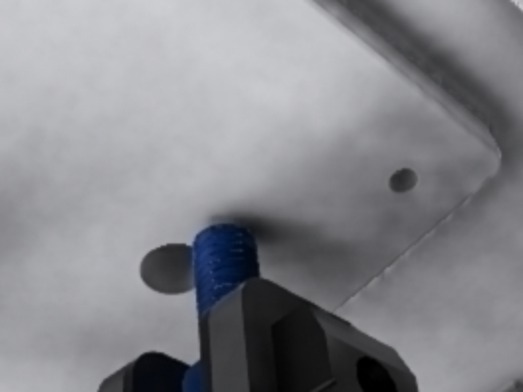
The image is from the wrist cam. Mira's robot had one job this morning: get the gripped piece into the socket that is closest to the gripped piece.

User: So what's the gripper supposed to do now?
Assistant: Swing the gripped piece's tail end 11 degrees toward the camera, pivoting on its leading end. Move the gripped piece 6.7 mm left and 5.3 mm away from the camera. Then slide it straight in.
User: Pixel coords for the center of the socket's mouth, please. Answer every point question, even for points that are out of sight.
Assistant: [174, 270]
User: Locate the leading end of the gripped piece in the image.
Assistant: [223, 242]
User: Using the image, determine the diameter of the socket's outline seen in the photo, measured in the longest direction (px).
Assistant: 67 px
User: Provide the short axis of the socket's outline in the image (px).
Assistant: 50 px
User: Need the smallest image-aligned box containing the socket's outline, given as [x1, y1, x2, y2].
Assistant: [140, 244, 207, 294]
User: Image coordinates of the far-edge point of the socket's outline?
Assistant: [177, 294]
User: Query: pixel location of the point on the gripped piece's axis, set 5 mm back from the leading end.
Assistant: [227, 272]
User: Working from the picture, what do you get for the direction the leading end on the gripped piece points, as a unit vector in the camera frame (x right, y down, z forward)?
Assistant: [-0.07, -0.64, 0.77]
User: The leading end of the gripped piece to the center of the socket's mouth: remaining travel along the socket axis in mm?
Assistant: 1.5 mm
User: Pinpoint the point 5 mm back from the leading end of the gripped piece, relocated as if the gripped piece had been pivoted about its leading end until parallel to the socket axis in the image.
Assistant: [226, 267]
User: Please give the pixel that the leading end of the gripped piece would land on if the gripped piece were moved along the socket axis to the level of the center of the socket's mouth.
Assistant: [222, 234]
